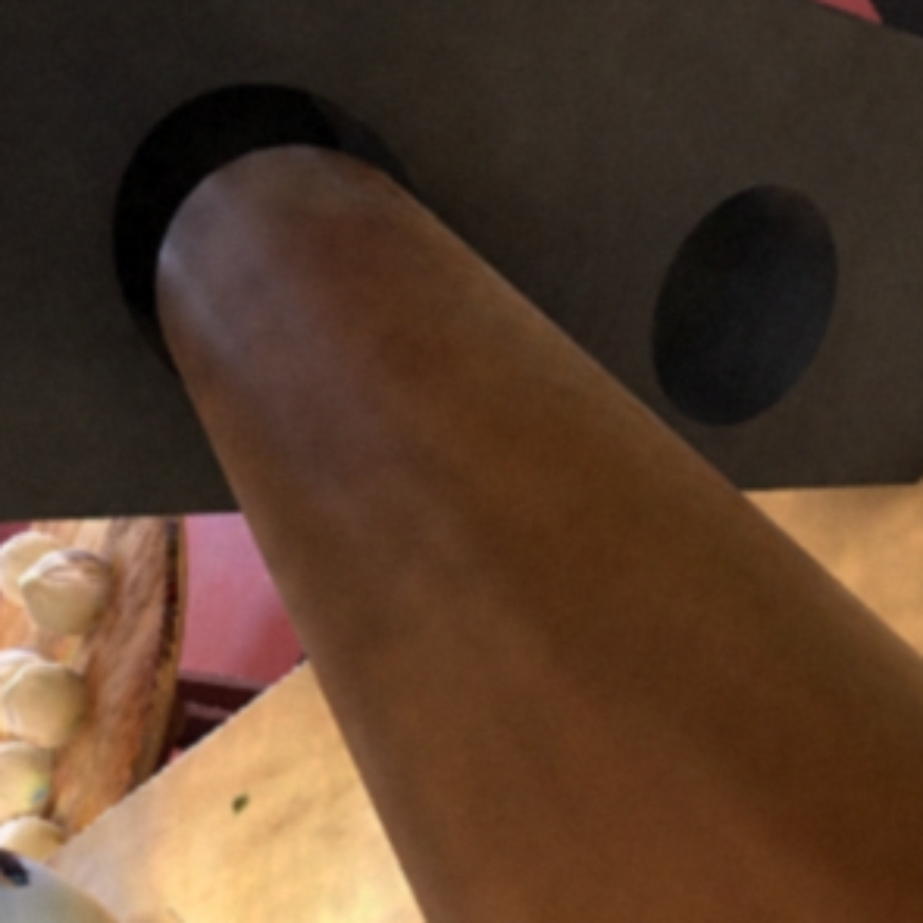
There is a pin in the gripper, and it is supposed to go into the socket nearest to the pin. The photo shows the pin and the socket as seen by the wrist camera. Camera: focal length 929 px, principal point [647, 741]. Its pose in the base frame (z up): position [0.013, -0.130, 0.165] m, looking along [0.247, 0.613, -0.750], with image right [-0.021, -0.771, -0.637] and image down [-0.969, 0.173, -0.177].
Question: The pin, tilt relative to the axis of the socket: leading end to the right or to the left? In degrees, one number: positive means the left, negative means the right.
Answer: -3.1
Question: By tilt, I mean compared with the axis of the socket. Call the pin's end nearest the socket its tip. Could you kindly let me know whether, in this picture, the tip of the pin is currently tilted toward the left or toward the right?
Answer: The tip is tilted toward the right.
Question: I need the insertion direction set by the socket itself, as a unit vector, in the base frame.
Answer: [0.74, 0.67, 0.00]
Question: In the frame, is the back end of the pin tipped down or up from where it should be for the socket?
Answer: down
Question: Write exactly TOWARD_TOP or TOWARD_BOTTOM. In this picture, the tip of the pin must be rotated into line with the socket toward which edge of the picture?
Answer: TOWARD_BOTTOM
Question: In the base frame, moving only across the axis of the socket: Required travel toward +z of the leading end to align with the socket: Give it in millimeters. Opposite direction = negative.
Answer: 2.1
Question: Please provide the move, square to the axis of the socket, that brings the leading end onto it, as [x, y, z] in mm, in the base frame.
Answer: [0.9, -1.0, 2.1]
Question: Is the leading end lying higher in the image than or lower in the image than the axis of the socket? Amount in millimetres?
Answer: lower, 2.4 mm
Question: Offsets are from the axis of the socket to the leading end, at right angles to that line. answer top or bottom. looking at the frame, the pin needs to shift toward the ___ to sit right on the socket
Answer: top
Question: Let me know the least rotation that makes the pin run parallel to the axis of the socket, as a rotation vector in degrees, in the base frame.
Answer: [0, 0, 4]
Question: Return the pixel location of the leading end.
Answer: [313, 305]
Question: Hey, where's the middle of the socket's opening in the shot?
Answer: [288, 271]
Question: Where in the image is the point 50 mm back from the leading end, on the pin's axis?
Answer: [523, 594]
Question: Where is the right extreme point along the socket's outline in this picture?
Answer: [433, 243]
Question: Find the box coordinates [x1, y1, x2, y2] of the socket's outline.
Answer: [111, 83, 434, 422]
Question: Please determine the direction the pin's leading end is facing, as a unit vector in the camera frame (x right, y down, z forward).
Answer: [-0.49, -0.65, 0.58]
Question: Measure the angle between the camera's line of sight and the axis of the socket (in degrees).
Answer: 21.2 degrees
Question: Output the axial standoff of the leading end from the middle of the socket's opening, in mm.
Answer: 3.3 mm
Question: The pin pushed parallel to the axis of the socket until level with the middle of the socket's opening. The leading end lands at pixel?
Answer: [302, 295]
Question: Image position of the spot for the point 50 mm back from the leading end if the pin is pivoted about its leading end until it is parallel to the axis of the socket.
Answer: [557, 555]
